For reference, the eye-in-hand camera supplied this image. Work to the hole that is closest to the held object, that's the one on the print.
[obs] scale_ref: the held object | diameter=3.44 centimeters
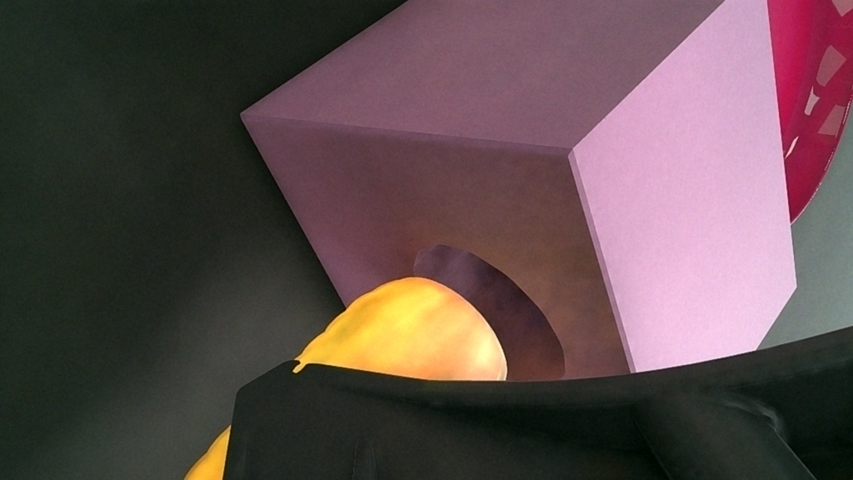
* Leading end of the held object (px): (471, 309)
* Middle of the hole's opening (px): (484, 320)
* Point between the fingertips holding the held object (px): (311, 417)
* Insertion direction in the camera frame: [0.65, -0.60, 0.46]
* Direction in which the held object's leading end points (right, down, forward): [0.69, -0.67, 0.26]
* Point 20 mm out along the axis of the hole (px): (418, 390)
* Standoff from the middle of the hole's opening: 2 mm
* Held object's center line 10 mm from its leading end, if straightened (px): (437, 343)
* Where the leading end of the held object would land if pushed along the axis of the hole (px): (477, 302)

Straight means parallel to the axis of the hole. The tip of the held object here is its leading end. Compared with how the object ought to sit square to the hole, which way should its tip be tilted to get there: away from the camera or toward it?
Away from the camera

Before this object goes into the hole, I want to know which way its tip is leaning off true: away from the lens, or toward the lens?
Toward the lens

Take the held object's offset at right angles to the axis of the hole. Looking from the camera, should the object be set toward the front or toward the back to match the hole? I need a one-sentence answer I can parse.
It should be set toward the back.

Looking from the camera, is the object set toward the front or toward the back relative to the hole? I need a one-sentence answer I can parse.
It is set toward the front.
